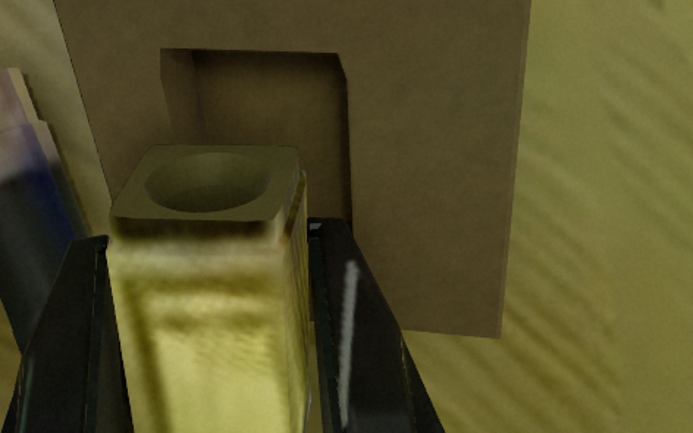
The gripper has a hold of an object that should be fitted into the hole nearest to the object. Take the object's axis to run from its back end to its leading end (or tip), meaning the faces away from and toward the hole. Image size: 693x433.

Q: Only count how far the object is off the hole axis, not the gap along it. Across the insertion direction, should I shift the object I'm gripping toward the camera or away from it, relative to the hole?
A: I should shift it toward the camera.
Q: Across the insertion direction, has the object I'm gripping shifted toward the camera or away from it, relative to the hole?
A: It has shifted away from the camera.
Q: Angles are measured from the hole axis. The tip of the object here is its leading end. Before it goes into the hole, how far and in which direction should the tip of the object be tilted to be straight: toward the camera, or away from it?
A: 16° toward the camera
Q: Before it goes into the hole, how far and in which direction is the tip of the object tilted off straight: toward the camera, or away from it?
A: 16° away from the camera
